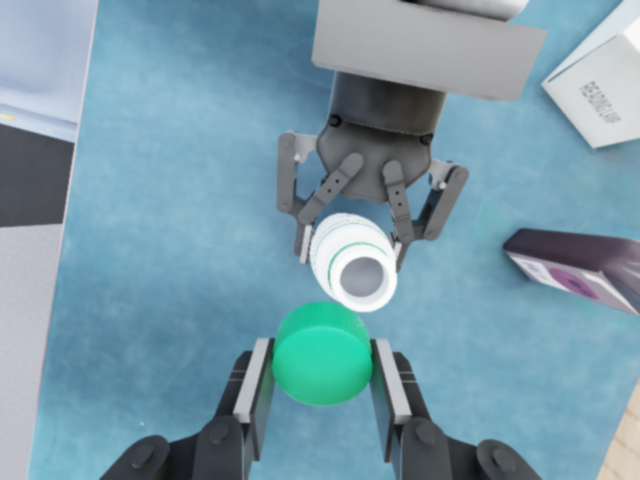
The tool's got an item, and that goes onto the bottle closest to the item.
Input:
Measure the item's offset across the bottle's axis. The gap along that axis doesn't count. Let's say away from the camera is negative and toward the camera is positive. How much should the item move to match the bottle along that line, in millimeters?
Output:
+16.7 mm
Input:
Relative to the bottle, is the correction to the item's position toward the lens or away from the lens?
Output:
Toward the lens
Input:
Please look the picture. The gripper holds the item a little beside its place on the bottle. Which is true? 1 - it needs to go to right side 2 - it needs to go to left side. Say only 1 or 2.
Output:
1
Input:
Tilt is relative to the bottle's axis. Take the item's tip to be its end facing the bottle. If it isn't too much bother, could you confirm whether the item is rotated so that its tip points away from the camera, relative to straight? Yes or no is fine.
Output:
No
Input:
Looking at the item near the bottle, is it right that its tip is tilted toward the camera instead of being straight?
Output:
Yes
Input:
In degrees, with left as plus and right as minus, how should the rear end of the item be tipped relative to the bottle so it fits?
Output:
-3°
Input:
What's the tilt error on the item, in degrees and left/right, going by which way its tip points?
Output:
3° right
